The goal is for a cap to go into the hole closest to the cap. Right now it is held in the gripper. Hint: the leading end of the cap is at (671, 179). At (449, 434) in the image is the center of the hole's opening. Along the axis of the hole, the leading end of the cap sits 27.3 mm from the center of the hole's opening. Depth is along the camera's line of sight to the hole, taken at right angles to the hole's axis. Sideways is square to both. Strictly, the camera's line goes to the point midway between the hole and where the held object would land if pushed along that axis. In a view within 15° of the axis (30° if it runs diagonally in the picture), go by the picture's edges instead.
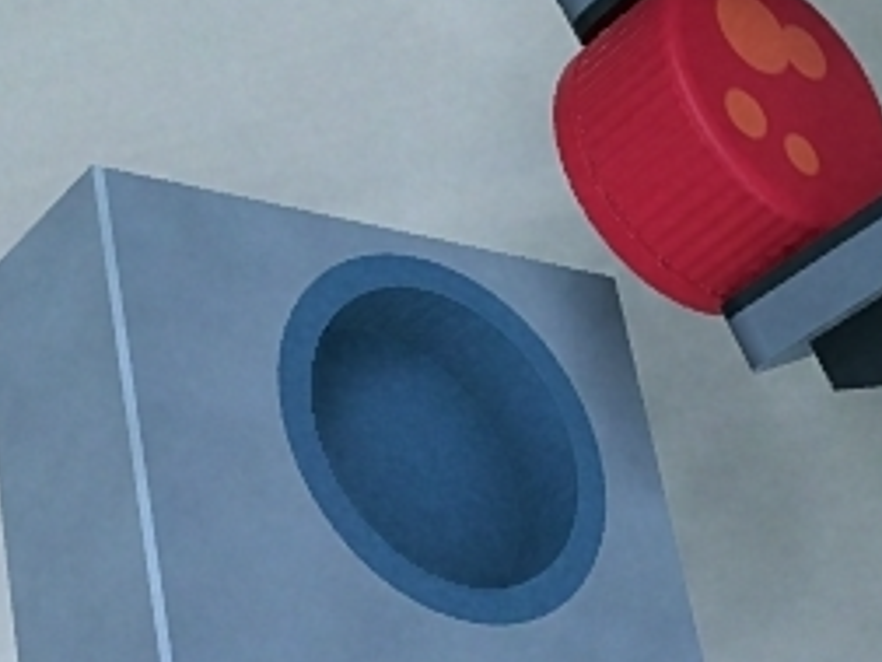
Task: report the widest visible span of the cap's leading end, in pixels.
312

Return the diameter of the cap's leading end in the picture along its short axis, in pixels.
177

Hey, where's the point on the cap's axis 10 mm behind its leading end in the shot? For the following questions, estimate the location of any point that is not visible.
(745, 123)

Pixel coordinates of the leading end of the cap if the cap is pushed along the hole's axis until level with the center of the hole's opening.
(494, 312)

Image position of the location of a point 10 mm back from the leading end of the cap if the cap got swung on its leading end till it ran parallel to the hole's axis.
(744, 124)

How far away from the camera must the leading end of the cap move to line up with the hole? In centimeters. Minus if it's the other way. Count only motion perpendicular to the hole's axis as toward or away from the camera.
-1.63

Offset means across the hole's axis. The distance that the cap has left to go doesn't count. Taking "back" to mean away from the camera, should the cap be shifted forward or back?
forward

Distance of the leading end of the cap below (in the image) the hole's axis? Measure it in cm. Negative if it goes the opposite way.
-0.72

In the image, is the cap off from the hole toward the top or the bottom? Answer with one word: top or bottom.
top

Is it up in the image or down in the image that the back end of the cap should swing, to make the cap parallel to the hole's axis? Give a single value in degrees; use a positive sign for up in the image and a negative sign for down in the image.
0

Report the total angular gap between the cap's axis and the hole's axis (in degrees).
1
